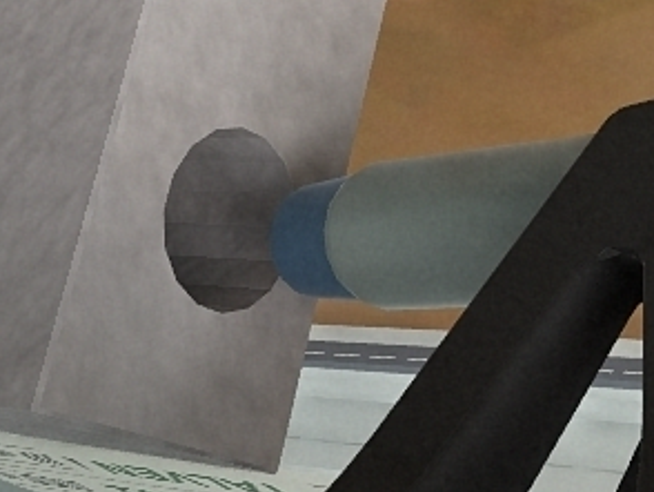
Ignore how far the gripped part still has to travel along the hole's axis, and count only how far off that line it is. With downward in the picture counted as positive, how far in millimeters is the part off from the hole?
+1.7 mm
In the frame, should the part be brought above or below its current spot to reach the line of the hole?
Above
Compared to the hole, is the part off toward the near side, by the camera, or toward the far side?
Toward the far side, 2.3 mm.
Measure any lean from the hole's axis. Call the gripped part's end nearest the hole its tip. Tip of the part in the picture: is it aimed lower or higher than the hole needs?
lower
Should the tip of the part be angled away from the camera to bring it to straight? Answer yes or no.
no
